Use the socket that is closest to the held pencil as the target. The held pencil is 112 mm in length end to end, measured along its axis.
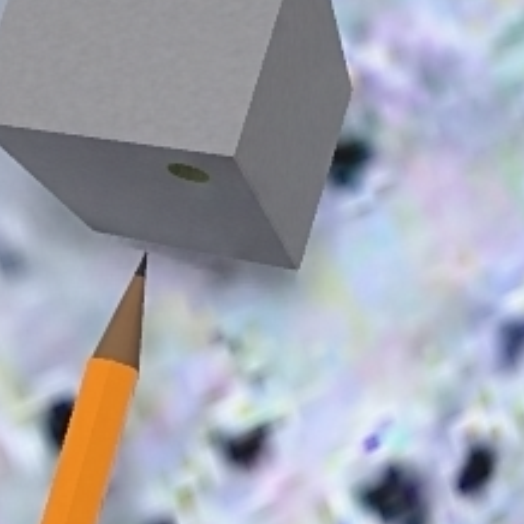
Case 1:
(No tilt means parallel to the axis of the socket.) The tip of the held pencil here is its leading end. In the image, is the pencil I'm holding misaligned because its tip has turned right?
No
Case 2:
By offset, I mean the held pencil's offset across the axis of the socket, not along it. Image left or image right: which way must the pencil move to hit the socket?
Image right
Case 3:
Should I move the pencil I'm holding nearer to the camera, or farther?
I should move it nearer.
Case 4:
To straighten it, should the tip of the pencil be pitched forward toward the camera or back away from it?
The tip should be pitched forward toward the camera.
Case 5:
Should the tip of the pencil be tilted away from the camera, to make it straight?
No
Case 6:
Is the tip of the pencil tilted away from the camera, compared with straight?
Yes
